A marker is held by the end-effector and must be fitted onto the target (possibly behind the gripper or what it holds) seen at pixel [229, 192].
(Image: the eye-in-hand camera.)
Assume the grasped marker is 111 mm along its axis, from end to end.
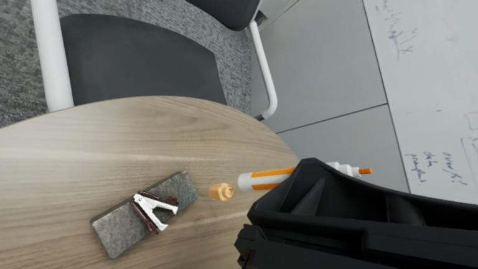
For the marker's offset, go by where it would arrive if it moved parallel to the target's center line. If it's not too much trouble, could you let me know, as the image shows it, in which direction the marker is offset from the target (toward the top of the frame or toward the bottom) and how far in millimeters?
Toward the top of the frame, 9.6 mm

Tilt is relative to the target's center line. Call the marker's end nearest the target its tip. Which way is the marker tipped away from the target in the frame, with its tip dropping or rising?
dropping

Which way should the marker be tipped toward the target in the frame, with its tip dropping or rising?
rising

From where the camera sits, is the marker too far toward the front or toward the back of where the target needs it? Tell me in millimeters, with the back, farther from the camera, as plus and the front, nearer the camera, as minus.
+8.3 mm

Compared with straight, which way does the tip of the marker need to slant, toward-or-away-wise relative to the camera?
Away from the camera

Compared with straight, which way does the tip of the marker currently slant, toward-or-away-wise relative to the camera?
Toward the camera
